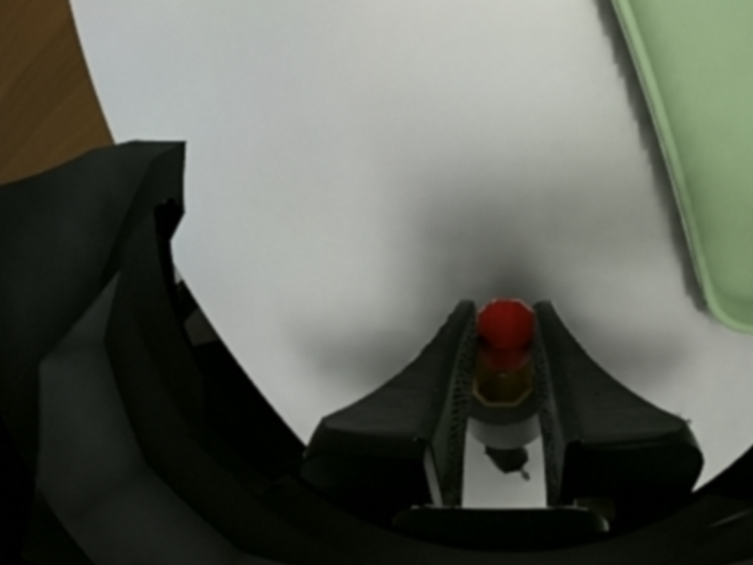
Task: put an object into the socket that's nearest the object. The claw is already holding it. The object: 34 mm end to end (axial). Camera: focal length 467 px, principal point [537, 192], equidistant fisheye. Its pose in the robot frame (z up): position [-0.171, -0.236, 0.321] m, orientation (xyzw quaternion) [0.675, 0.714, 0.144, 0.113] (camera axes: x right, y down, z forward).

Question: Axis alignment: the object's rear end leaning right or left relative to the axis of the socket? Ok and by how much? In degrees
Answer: right, 6°
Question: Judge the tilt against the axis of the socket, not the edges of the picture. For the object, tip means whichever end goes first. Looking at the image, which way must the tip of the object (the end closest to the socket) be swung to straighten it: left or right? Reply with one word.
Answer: right
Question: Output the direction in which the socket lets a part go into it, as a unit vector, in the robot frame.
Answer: [0.93, 0.07, -0.36]
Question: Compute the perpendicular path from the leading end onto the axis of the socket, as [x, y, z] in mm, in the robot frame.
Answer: [-0.2, -0.5, -0.7]
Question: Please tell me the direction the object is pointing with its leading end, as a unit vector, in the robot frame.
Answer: [0.93, -0.03, -0.36]
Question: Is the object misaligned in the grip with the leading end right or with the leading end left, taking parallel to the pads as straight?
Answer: left
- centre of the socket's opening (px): [501, 375]
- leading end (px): [502, 374]
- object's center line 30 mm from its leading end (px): [506, 330]
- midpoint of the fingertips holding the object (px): [507, 318]
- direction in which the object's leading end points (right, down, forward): [-0.10, 0.74, 0.67]
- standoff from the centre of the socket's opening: 2.4 mm
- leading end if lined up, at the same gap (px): [500, 372]
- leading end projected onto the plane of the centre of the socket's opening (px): [502, 377]
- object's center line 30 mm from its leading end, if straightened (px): [496, 329]
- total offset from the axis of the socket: 0.9 mm
